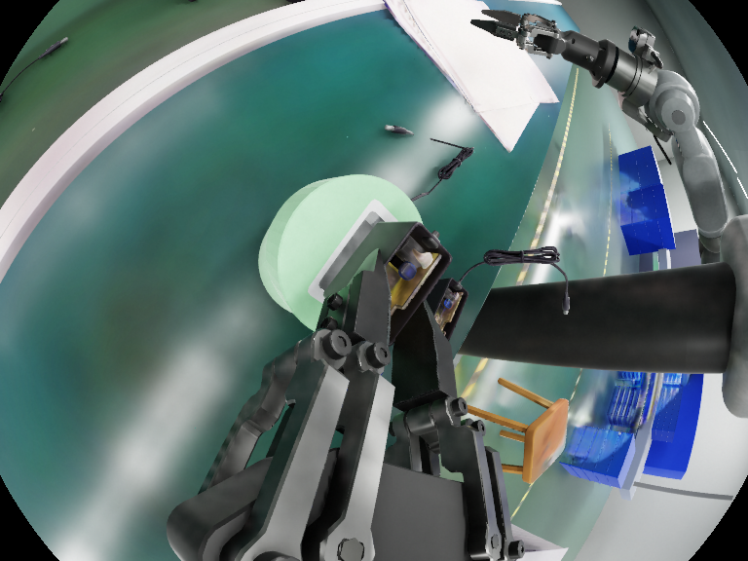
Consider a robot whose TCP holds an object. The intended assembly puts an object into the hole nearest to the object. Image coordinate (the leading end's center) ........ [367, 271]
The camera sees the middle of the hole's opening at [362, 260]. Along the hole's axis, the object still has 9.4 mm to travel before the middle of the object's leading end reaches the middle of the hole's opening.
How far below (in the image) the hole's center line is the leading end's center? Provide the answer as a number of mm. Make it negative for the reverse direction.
4.3

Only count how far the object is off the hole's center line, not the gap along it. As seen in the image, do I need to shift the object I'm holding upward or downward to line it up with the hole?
upward

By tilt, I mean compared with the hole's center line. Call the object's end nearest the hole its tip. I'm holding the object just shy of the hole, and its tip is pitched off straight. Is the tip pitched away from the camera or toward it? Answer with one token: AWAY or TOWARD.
AWAY

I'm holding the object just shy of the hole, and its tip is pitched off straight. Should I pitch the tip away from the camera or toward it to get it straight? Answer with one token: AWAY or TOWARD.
TOWARD

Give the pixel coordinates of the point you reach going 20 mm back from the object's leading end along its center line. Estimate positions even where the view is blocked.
[383, 277]

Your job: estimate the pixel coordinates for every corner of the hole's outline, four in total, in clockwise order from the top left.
[372, 209], [402, 239], [353, 310], [316, 285]

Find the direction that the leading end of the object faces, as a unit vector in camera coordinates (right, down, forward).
[-0.40, -0.17, 0.90]

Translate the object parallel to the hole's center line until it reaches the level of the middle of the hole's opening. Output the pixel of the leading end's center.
[359, 267]
